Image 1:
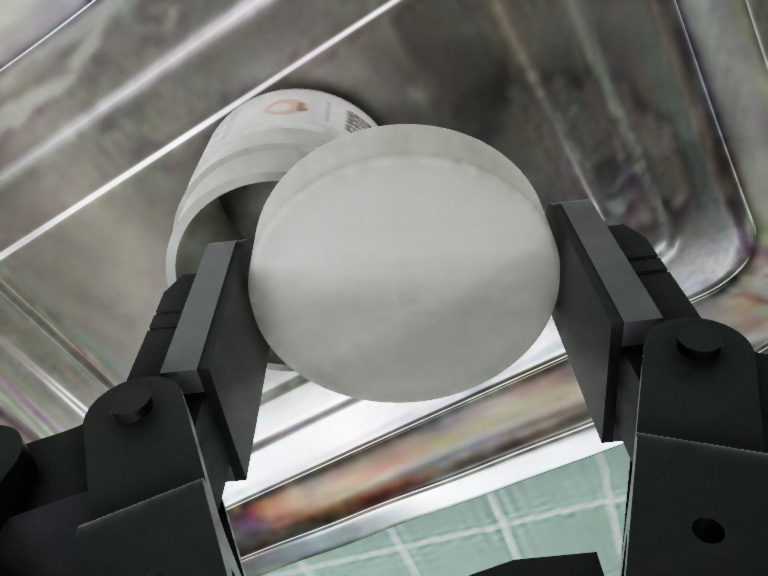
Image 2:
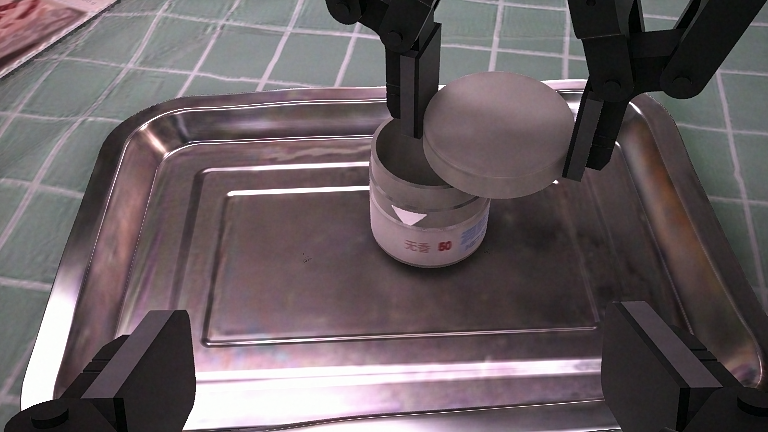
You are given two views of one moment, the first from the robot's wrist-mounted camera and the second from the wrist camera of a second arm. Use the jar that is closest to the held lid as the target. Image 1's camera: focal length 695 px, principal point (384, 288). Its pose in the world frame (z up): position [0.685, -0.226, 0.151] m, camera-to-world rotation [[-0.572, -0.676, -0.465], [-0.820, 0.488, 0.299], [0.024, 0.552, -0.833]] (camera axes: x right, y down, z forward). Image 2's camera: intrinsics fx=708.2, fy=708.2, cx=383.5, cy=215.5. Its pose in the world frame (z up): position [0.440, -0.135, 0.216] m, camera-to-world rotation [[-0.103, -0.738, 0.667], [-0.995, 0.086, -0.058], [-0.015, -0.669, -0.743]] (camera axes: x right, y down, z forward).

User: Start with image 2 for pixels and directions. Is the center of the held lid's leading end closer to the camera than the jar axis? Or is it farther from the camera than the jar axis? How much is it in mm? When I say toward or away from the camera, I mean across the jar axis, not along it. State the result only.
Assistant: closer, 1 mm

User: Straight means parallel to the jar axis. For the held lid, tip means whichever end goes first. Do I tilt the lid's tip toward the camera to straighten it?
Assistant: Yes.

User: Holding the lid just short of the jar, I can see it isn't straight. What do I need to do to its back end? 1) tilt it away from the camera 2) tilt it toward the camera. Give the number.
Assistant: 1

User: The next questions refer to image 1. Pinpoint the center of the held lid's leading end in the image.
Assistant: (401, 258)

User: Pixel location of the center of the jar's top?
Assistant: (286, 280)

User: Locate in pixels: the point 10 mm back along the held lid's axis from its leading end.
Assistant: (404, 292)

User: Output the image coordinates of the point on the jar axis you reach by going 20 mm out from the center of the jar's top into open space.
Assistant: (275, 344)

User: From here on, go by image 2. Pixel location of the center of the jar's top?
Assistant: (432, 145)

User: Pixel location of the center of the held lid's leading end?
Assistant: (496, 142)

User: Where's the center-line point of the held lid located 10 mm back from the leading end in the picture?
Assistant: (498, 123)

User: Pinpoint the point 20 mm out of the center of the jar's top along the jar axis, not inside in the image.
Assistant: (434, 103)

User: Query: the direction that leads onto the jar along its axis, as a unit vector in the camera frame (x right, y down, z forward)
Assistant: [0.01, 0.67, 0.74]

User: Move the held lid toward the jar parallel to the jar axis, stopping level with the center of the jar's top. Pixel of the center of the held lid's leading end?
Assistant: (494, 152)

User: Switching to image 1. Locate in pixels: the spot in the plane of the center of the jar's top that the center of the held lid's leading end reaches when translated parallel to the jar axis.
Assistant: (400, 245)

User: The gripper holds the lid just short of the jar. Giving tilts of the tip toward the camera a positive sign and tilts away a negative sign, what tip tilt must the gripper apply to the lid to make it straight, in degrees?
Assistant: -4°

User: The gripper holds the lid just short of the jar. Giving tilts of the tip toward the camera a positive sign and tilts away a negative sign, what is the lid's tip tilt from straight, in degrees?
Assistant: +4°
